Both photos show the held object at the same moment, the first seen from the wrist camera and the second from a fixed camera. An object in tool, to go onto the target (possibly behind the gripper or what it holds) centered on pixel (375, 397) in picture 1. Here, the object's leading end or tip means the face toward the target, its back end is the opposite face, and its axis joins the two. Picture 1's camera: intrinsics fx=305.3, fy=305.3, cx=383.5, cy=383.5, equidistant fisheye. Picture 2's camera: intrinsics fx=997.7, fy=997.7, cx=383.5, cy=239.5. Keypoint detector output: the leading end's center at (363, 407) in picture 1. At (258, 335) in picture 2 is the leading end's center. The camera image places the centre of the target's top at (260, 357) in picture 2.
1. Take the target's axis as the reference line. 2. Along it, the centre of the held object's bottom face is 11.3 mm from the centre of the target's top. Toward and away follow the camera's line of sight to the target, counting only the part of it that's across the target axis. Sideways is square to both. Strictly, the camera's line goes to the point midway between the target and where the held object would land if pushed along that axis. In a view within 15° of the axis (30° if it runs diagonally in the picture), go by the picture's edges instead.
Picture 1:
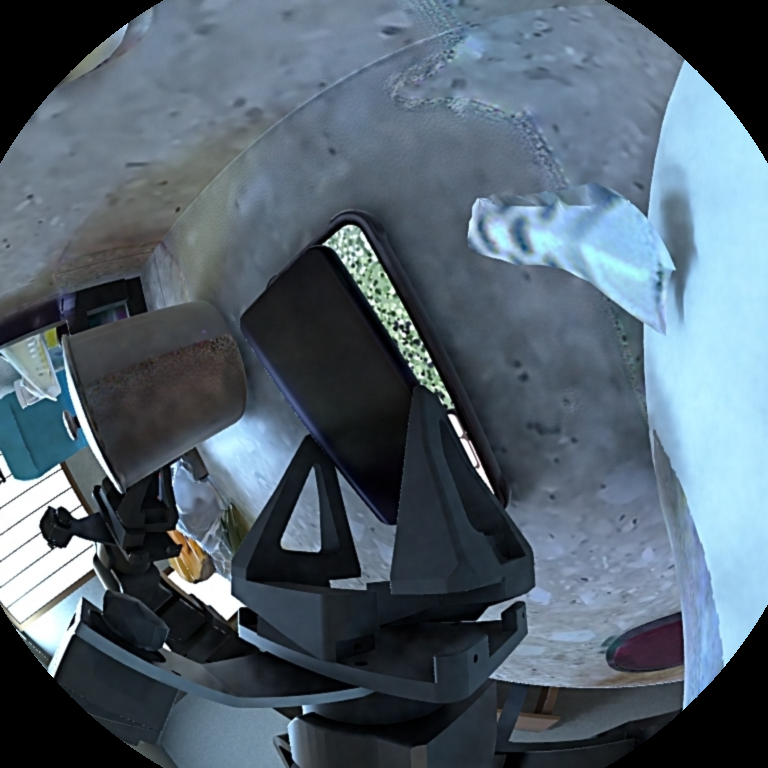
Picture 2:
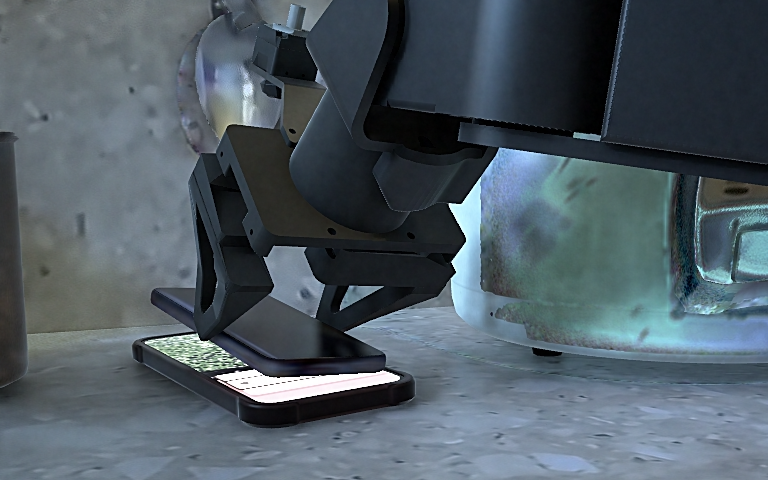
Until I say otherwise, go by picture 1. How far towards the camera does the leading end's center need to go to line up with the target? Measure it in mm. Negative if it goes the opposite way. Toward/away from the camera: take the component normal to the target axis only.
+1

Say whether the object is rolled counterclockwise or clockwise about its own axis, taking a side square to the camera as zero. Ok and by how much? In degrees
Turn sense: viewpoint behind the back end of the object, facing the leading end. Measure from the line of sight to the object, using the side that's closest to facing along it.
21° clockwise

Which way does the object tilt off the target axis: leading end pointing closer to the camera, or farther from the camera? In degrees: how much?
5° farther

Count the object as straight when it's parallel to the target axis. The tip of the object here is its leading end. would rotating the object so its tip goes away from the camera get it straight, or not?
no

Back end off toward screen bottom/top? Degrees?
Toward screen bottom, 8°

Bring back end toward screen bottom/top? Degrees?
Toward screen top, 8°

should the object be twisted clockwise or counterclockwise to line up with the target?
clockwise

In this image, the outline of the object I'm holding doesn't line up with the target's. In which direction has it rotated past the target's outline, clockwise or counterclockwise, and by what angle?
Counterclockwise, 2°.
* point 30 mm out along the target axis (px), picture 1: (340, 425)
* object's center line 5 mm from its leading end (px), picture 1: (359, 412)
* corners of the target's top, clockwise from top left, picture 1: (258, 291), (354, 199), (514, 516), (391, 527)
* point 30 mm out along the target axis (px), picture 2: (258, 298)
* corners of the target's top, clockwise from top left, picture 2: (124, 340), (261, 323), (426, 377), (259, 406)
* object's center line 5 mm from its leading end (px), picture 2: (259, 325)
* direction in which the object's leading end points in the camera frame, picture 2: [-0.13, 0.98, 0.13]
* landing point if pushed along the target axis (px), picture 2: (259, 357)
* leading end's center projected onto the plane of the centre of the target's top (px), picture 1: (375, 397)
